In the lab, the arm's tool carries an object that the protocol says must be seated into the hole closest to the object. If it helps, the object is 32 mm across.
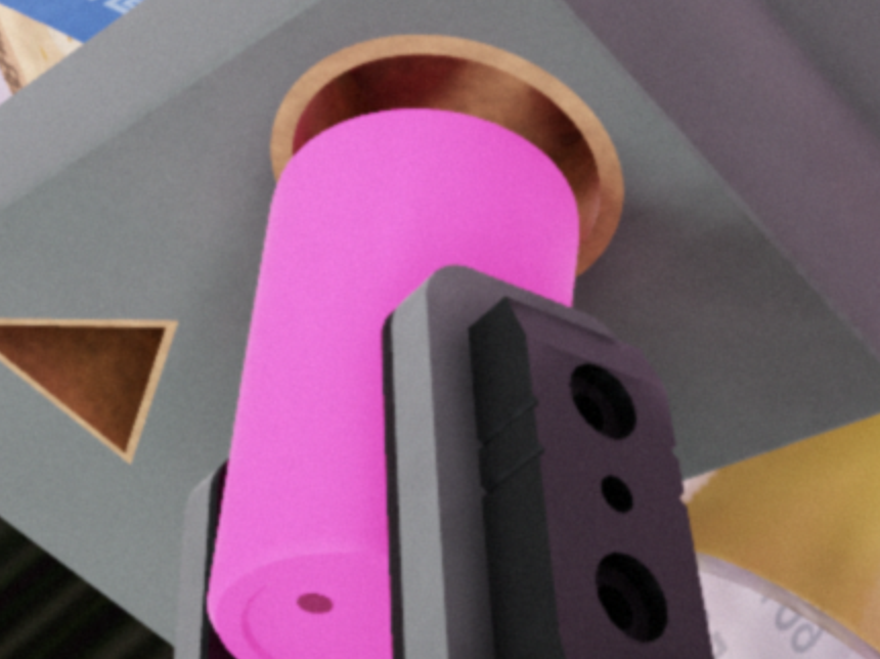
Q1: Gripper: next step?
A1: Tilt the object's tail end 8° to the left, pivoting on its leading end. Move the object 0.6 mm to the right and 1.6 mm toward the viewer. Then guide it straight in.
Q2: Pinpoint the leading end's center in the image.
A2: (424, 221)
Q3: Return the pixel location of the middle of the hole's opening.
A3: (443, 179)
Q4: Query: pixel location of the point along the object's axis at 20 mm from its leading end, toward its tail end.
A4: (407, 374)
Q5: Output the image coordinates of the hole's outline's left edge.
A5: (292, 134)
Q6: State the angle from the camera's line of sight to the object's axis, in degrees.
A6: 47
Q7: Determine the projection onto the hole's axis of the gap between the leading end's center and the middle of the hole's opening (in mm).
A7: 5.2
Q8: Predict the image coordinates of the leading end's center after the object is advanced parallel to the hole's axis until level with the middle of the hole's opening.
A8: (434, 188)
